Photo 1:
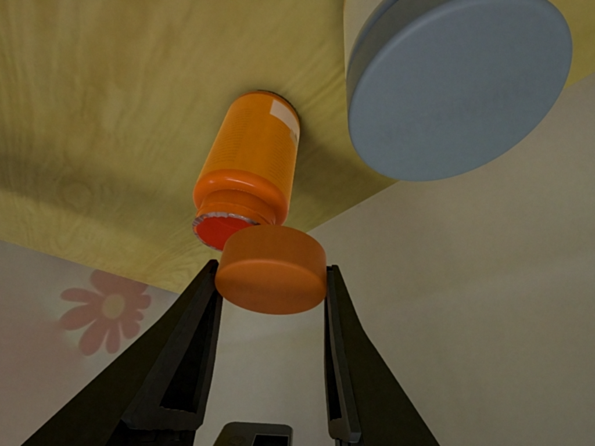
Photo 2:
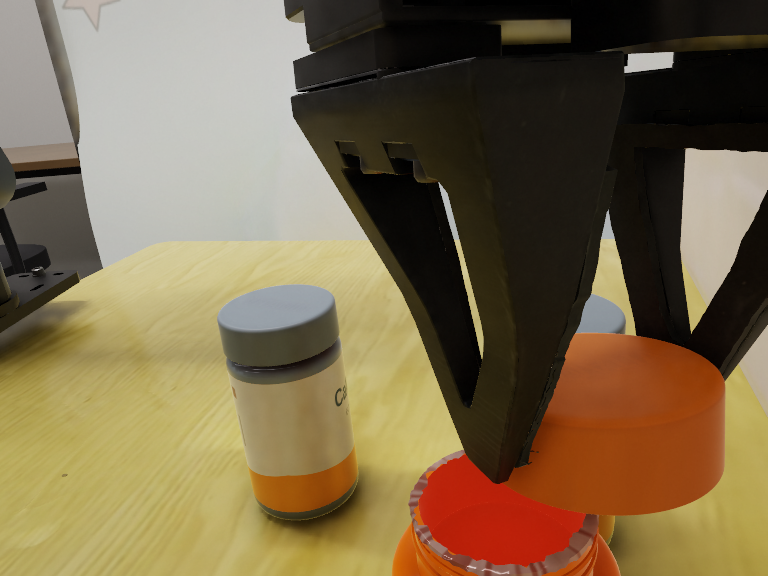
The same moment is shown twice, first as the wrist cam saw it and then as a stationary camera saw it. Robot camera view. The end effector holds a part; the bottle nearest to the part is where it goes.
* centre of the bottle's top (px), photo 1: (232, 237)
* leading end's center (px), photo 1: (275, 258)
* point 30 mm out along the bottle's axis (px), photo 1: (216, 295)
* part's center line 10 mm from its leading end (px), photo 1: (272, 275)
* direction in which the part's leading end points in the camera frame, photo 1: [0.06, -0.73, 0.68]
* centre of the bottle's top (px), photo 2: (500, 500)
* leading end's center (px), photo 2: (594, 446)
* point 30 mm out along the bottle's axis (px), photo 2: (497, 380)
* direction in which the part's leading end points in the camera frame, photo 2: [0.11, 0.97, 0.24]
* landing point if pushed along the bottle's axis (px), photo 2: (593, 474)
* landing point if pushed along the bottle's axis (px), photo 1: (277, 245)
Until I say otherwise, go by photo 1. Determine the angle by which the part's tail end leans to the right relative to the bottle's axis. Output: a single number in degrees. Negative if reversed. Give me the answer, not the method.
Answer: 0
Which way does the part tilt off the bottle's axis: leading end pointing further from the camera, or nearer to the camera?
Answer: further
